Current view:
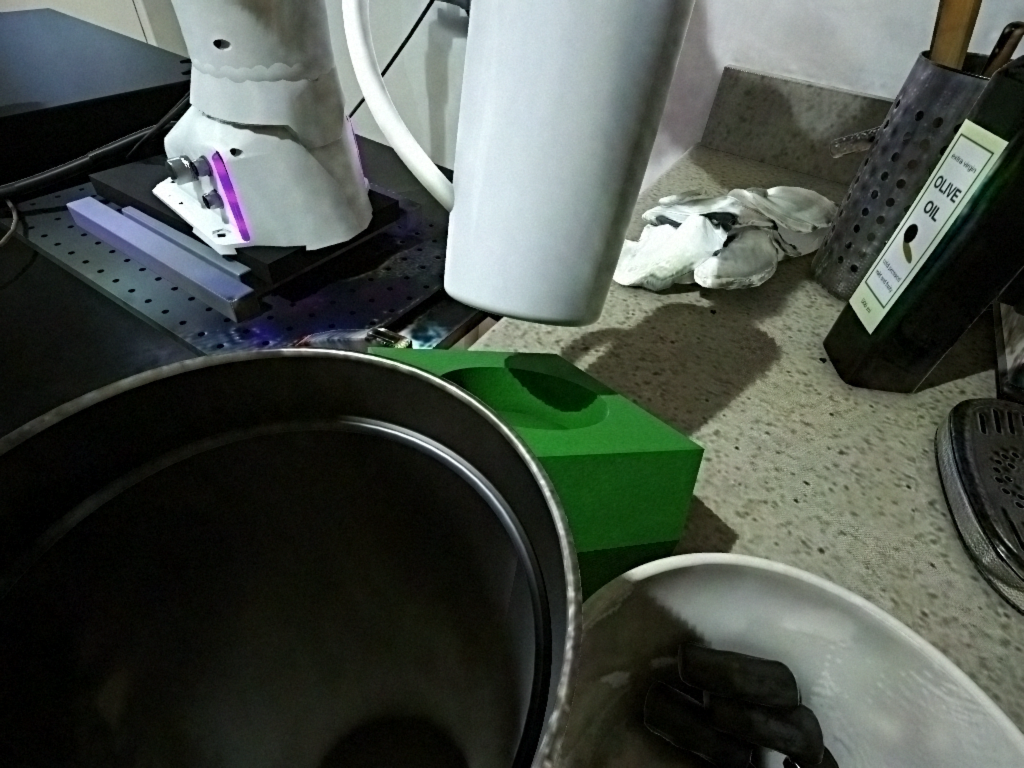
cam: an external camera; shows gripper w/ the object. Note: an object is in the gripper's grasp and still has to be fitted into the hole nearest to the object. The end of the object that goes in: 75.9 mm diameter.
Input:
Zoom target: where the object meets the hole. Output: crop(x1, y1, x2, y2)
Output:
crop(200, 0, 780, 580)
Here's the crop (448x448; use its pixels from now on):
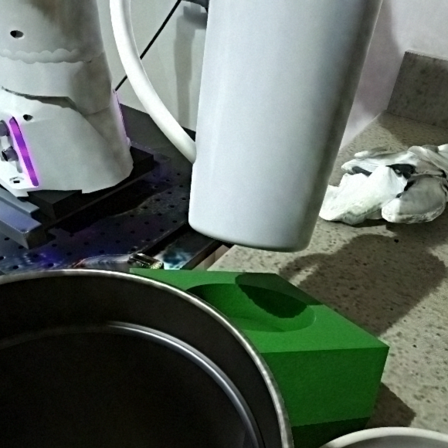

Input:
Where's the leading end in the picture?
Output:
(247,236)

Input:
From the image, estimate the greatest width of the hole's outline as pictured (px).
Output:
136 px

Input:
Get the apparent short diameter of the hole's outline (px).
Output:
44 px

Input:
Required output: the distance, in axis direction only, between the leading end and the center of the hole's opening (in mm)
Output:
37.2 mm

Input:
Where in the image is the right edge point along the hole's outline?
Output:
(316,314)

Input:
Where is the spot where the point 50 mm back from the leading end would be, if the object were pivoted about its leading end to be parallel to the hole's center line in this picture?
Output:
(260,147)

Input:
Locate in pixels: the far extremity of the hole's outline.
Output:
(250,285)

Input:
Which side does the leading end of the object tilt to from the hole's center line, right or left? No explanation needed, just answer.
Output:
Left

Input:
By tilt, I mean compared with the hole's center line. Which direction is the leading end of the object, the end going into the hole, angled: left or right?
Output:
left

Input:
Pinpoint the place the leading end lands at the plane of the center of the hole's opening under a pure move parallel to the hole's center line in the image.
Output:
(239,296)

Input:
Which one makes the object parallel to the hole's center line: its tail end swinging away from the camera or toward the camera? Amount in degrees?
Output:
0°

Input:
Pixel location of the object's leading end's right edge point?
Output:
(306,249)

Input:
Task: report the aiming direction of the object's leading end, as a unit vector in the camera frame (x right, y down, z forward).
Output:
[-0.19, 0.93, 0.30]

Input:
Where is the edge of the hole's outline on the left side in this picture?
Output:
(180,294)

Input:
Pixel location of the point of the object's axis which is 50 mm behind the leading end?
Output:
(266,148)

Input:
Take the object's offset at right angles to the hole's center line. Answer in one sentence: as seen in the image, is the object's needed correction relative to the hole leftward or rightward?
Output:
Its needed correction is rightward.

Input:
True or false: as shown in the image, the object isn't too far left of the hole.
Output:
False

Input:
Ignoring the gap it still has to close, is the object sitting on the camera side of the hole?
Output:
No
